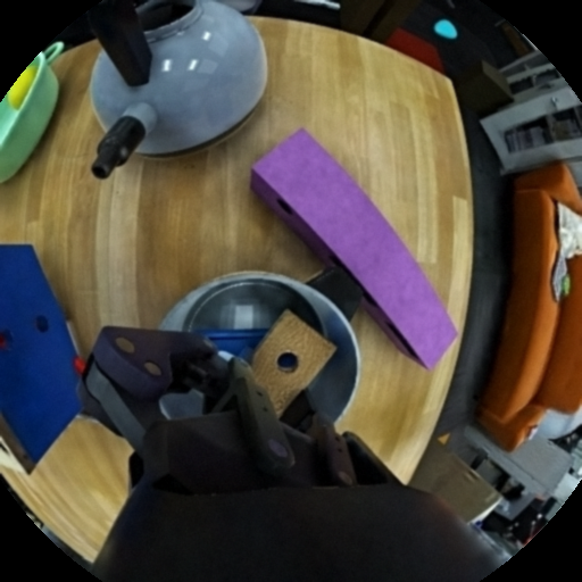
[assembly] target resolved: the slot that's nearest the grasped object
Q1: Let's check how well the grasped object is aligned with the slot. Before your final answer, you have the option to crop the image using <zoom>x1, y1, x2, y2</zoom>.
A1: <zoom>200, 210, 410, 420</zoom>
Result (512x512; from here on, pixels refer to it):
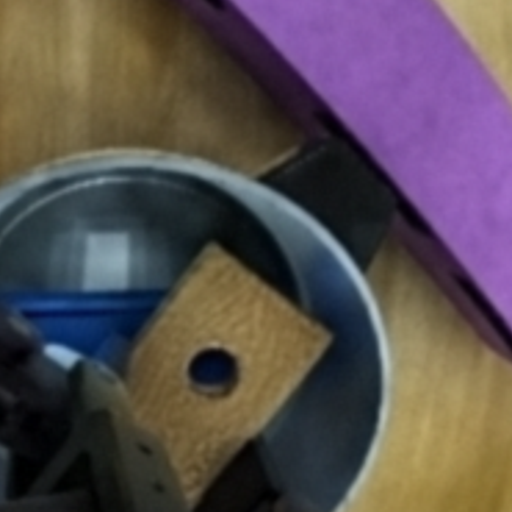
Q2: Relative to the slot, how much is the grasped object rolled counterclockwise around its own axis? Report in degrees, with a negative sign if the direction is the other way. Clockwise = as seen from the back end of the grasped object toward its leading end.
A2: 10
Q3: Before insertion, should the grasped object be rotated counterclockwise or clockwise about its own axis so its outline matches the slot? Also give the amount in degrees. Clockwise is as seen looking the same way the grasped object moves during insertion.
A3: clockwise, 10°
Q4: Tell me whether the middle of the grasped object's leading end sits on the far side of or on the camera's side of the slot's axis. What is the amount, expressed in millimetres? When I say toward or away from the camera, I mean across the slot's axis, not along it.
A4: Unclear from this view: somewhere between 11.0 mm to the camera's side and 3.0 mm to the far side. I'd look again from closer, or from another side.
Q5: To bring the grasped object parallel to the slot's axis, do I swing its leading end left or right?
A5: right
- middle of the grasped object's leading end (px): (273, 287)
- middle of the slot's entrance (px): (376, 177)
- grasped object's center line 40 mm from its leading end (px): (180, 405)
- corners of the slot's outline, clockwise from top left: (320, 121), (336, 122), (430, 232), (409, 224)
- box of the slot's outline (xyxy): [320, 121, 430, 232]
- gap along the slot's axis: 40.9 mm
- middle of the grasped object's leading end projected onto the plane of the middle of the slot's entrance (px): (379, 174)
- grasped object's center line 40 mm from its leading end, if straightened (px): (167, 393)
